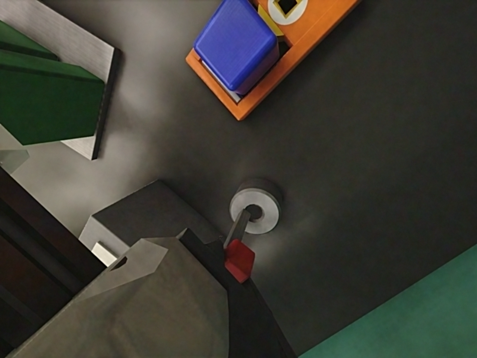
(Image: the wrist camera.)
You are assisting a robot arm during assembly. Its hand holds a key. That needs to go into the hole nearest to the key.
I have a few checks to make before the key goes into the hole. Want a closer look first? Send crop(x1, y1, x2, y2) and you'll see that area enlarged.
crop(190, 160, 290, 260)
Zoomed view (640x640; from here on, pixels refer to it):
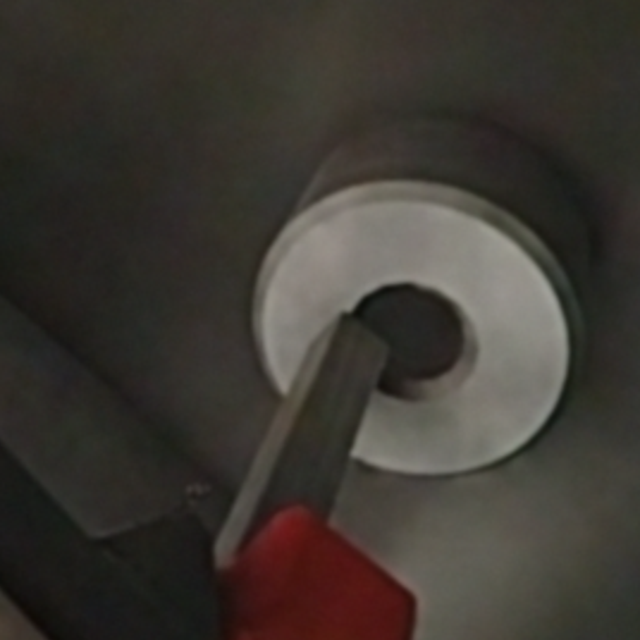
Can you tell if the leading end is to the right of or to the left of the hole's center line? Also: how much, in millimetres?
7.4 mm left
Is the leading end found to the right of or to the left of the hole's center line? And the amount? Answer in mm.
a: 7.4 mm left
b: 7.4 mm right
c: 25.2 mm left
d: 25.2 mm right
a
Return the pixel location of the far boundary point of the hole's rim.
(392,393)
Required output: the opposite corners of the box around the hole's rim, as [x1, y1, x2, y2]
[350, 286, 473, 397]
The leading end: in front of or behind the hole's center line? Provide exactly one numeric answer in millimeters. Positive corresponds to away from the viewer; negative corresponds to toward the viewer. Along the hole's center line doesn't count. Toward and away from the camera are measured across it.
+2.5
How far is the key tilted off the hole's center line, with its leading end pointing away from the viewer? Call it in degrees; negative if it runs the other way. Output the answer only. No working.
-1
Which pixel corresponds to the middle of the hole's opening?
(411,342)
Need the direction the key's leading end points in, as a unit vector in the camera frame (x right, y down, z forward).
[0.24, -0.35, 0.91]
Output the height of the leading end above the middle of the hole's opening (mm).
1.7
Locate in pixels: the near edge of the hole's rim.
(430,290)
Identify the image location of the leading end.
(349,344)
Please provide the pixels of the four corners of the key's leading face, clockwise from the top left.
(344,306), (392,344), (355,382), (308,344)
